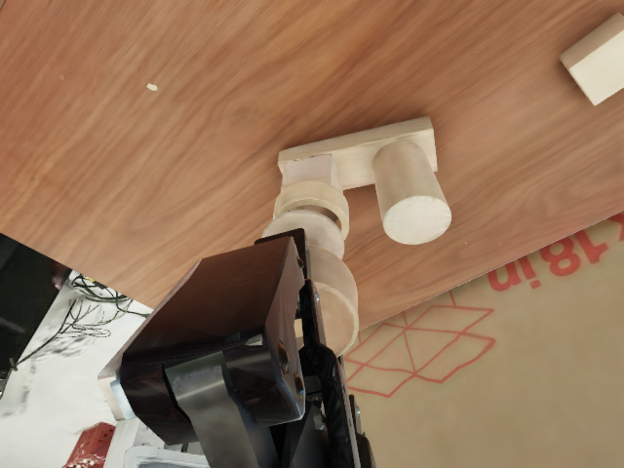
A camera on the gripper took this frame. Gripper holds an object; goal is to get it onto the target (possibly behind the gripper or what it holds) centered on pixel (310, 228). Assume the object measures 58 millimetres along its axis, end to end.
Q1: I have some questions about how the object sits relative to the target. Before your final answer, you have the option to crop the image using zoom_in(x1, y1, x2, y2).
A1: zoom_in(170, 160, 430, 420)
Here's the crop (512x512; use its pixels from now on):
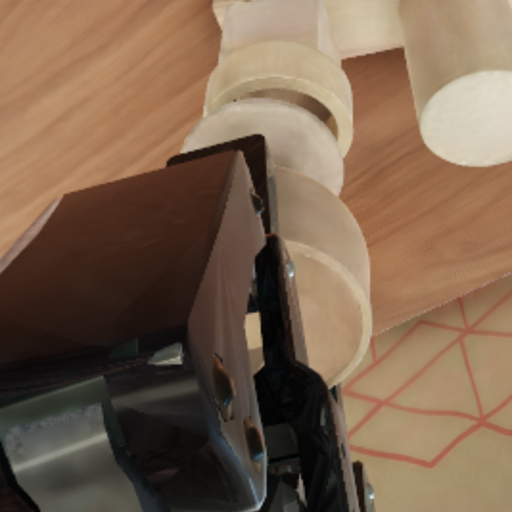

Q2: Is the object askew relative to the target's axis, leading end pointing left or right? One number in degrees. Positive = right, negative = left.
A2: -1.0

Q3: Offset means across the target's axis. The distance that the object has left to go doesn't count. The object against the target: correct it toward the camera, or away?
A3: away

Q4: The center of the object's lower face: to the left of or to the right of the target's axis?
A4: left

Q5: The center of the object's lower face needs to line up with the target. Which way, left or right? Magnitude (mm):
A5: right, 4 mm

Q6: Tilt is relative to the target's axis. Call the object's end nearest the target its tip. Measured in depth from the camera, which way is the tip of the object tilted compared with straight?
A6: Away from the camera

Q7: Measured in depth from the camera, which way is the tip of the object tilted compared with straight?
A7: Away from the camera

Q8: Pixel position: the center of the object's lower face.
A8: [261, 166]

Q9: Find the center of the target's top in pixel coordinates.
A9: [277, 134]

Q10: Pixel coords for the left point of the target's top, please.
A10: [200, 130]

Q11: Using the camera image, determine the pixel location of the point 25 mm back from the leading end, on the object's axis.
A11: [259, 227]

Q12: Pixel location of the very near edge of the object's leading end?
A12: [264, 95]

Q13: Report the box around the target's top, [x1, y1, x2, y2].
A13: [201, 77, 353, 185]

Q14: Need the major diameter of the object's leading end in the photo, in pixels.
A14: 162 px

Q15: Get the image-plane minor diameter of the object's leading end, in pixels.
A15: 134 px

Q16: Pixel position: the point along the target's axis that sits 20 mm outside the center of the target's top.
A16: [274, 190]

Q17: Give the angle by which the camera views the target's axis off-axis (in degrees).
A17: 44.7°

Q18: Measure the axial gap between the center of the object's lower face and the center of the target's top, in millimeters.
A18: 14 mm

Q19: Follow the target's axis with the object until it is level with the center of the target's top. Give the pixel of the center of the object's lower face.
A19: [263, 129]
